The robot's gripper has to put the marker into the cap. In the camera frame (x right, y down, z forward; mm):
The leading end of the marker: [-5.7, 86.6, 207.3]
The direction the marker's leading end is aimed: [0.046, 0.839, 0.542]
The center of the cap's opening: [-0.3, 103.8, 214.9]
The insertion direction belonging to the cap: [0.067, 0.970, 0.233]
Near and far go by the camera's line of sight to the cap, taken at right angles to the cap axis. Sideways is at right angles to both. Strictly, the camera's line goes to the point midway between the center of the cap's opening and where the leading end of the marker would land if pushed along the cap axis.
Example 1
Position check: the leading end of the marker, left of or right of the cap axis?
left
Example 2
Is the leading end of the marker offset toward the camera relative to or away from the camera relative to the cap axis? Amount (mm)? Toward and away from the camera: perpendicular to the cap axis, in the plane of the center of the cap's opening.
toward, 3.1 mm
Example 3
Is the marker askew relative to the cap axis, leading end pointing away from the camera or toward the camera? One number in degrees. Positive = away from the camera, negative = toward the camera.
19
